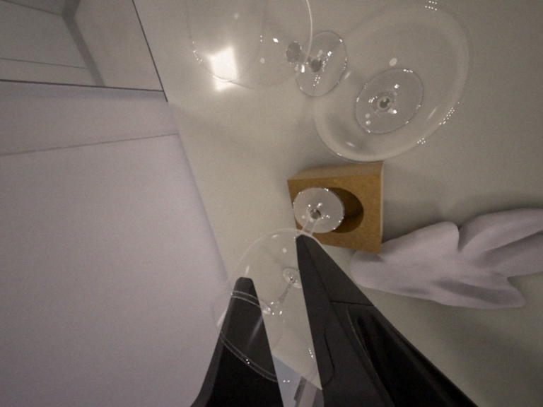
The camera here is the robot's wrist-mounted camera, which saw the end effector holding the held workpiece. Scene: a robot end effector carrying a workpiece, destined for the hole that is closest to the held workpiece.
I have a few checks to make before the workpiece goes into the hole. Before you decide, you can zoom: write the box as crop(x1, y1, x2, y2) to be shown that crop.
crop(130, 100, 430, 400)
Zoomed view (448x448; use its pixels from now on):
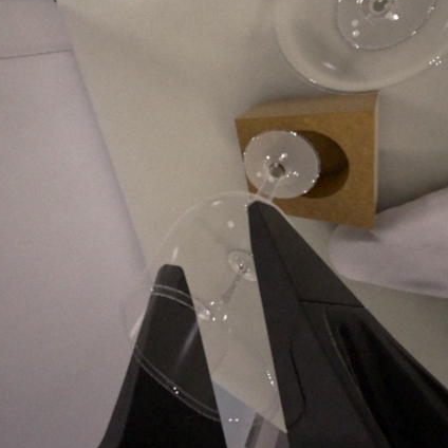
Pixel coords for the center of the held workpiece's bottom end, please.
(279, 164)
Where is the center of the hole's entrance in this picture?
(306, 165)
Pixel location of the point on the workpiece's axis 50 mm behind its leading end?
(263, 199)
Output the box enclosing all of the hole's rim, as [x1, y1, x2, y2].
[269, 129, 349, 198]
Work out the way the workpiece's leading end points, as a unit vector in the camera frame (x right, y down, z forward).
[0.41, -0.37, 0.83]
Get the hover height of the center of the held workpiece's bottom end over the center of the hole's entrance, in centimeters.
1.1 cm
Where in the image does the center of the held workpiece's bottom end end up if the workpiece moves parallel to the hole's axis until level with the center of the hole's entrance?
(284, 158)
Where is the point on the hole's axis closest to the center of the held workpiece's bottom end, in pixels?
(302, 172)
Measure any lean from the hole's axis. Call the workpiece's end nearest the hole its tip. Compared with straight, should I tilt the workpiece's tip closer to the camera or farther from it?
Closer to the camera.
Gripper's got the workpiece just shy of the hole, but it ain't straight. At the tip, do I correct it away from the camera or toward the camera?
Toward
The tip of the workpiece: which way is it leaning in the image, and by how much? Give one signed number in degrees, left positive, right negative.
6°
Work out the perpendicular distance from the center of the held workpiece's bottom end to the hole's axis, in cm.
1.7 cm
